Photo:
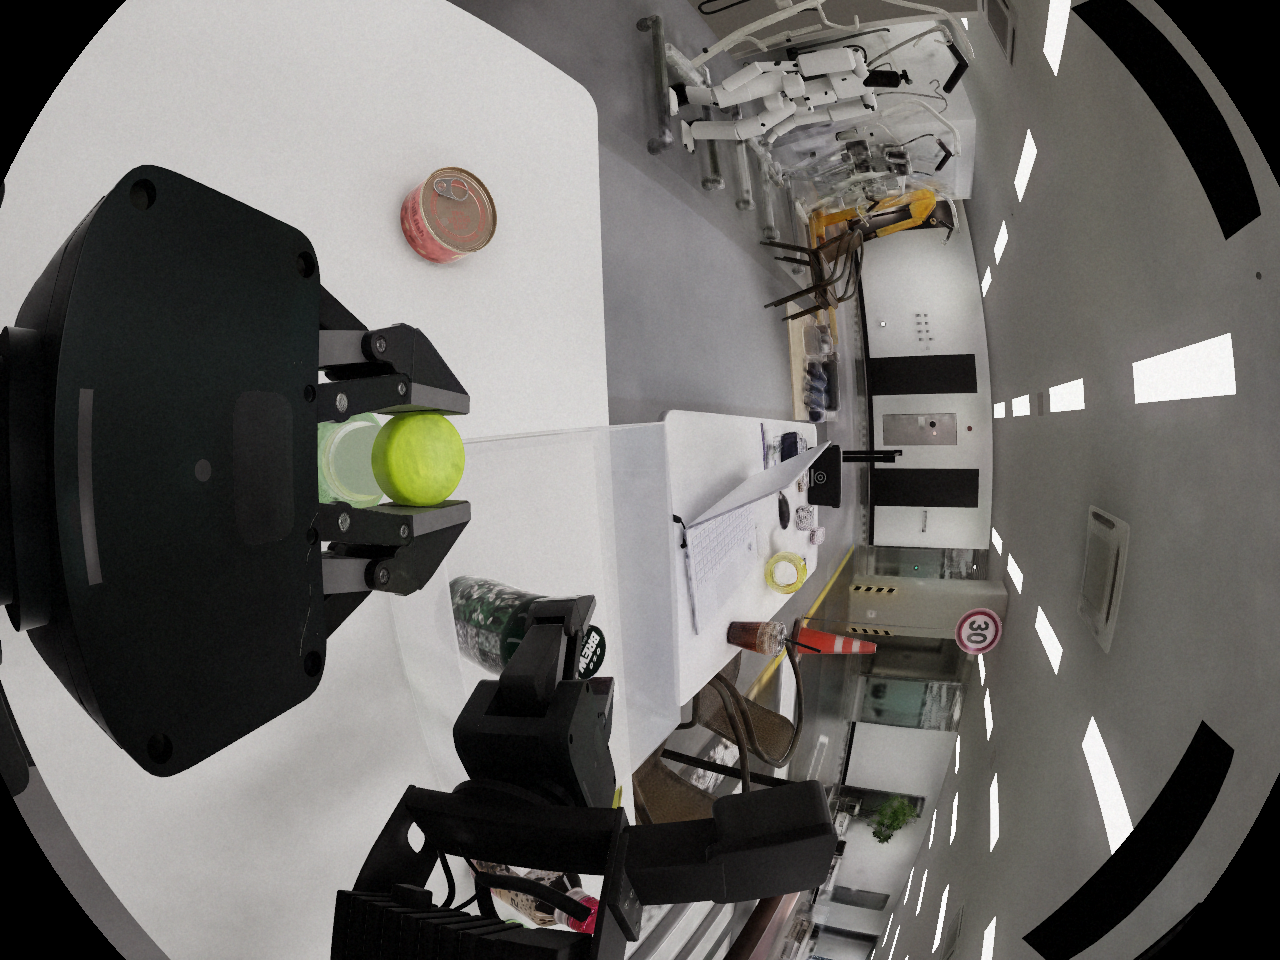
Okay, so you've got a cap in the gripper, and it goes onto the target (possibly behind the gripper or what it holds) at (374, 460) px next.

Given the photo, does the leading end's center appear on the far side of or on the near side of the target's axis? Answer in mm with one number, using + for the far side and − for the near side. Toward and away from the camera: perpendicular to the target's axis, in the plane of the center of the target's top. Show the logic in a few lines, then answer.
Leading end at x=411, y=459, target at x=374, y=460
Gap along the axis ≈ 25.3 mm
Pushed straight on, it lands at x=379, y=460
Its miss has a component of 4.5 px to the far side
Scale that way ≈ 2.33 px/mm
Offset = 4.5 / 2.33 = 1.9 mm
So: 1.9

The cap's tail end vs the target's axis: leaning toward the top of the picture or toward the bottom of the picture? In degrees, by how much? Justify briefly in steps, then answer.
Leading end at x=411, y=459
10 mm back along its center line: x=426, y=458
If it were straight, that would be at x=427, y=458
The difference has a component of 0.2 px toward the bottom of the picture
At about 3.19 px/mm, that's 0.2 / 3.19 = 0.1 mm
Its tail end leans asin(0.1 / 10) = 1° that way, so its leading end points toward the top of the picture
So: down, 1 deg

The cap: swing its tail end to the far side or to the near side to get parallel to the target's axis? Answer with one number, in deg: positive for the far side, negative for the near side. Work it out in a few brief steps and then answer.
If it were straight, the cap would be seen about 30° from end-on
It's seen about 29° from end-on
Its tail end leans 30 - 29 = 1° to the near side, so its leading end points to the far side
So: 1

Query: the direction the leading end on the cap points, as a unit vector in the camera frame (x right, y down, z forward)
[-0.82, -0.02, 0.57]

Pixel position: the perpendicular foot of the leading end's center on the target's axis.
x=407, y=458
